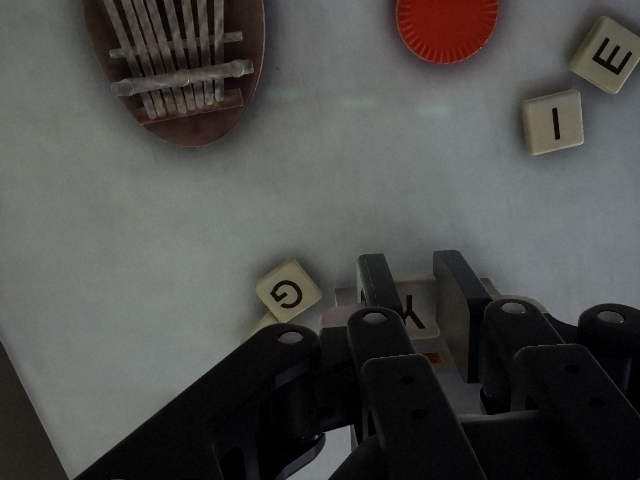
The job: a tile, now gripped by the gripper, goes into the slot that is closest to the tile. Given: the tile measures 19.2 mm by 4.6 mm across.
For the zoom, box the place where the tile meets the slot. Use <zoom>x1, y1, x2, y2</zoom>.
<zoom>330, 250, 480, 400</zoom>
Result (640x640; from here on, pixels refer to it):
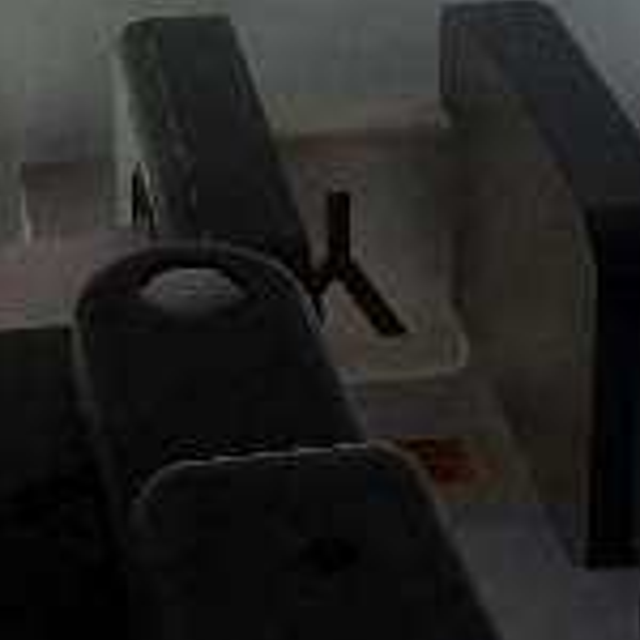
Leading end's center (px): (326,372)
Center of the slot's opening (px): (322,468)
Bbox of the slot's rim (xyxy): [170, 436, 479, 501]
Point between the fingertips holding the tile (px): (325,148)
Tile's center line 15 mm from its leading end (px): (328,177)
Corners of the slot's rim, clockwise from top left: (170,457), (460,436), (479,480), (180,501)
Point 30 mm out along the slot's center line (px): (315,66)
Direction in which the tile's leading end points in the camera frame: [0.04, 0.93, 0.36]
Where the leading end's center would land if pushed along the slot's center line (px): (327,448)
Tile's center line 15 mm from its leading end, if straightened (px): (322,174)
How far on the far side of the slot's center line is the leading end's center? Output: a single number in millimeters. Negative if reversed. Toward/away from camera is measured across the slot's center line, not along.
3
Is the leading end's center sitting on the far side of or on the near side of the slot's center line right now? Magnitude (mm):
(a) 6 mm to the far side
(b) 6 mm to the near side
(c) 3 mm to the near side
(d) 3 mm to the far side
d
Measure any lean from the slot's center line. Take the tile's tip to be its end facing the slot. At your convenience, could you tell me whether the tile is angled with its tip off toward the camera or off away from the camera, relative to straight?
Away
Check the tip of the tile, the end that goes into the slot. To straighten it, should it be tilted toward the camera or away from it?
Toward the camera
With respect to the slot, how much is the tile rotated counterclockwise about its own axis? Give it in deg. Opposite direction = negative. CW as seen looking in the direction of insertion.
1.3
